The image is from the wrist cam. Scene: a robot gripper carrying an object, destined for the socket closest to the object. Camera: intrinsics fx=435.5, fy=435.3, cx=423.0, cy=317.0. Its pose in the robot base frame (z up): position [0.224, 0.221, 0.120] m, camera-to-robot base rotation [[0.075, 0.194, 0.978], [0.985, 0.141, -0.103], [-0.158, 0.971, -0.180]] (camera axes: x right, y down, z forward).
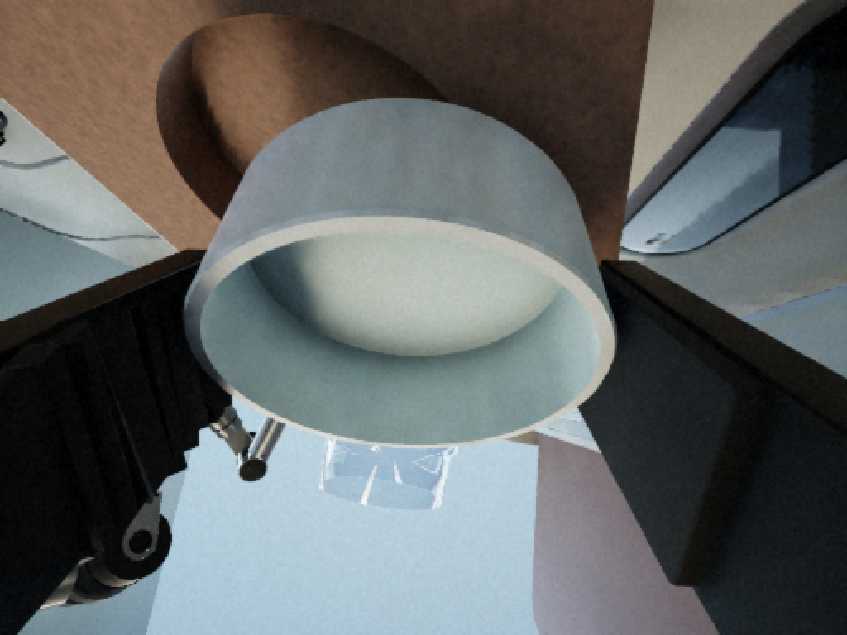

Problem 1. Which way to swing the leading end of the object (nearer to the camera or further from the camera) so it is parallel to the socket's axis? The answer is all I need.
nearer

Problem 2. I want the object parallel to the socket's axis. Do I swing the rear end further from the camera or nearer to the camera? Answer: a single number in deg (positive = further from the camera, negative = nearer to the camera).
10

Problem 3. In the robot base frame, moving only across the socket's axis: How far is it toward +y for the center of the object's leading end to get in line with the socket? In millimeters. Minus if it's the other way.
-21

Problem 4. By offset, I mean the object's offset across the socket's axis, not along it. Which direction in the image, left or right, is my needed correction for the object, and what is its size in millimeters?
Left, 21 mm

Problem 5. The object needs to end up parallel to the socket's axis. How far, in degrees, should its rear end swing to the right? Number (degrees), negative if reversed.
-5

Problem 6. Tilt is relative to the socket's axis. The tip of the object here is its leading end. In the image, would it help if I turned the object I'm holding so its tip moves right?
Yes

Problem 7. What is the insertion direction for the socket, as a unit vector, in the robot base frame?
[0.32, 0.00, -0.95]

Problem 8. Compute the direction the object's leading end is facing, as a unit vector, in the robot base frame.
[0.44, -0.14, -0.89]
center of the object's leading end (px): (408, 259)
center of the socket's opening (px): (328, 190)
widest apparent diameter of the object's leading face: 343 px
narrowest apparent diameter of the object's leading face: 255 px
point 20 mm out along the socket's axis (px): (300, 261)
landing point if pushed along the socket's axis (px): (421, 207)
